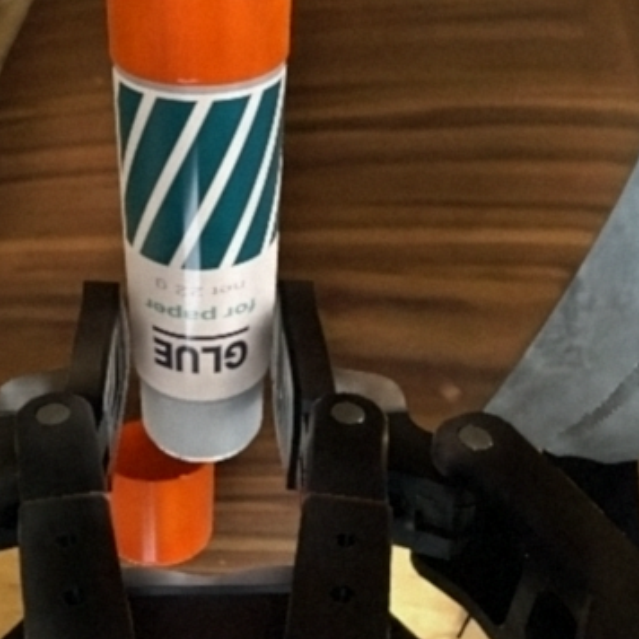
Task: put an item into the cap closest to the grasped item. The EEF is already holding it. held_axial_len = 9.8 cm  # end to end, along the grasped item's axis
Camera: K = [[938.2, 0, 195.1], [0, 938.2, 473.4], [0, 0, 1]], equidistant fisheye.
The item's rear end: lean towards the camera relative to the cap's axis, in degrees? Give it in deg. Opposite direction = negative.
13

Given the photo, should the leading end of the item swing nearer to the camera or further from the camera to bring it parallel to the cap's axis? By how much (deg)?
Nearer, 13°

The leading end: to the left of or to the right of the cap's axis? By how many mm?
Right, 10.4 mm

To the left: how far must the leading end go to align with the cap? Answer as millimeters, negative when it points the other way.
10.4

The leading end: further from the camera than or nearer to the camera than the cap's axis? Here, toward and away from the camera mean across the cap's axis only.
Nearer

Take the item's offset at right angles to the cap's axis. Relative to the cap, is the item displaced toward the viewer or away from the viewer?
Toward the viewer

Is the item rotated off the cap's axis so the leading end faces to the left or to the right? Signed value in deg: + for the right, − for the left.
1

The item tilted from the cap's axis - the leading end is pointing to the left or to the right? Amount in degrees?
Right, 1°

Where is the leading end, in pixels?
(202, 425)

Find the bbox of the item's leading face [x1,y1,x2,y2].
[148, 387, 256, 465]

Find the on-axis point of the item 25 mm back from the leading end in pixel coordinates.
(201, 332)

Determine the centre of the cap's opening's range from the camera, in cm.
21.8 cm

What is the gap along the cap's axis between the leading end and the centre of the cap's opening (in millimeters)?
17.2 mm

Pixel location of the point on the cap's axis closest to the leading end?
(153, 384)

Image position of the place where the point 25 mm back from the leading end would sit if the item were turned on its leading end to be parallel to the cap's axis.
(202, 316)

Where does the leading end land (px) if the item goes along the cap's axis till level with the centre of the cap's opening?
(201, 491)
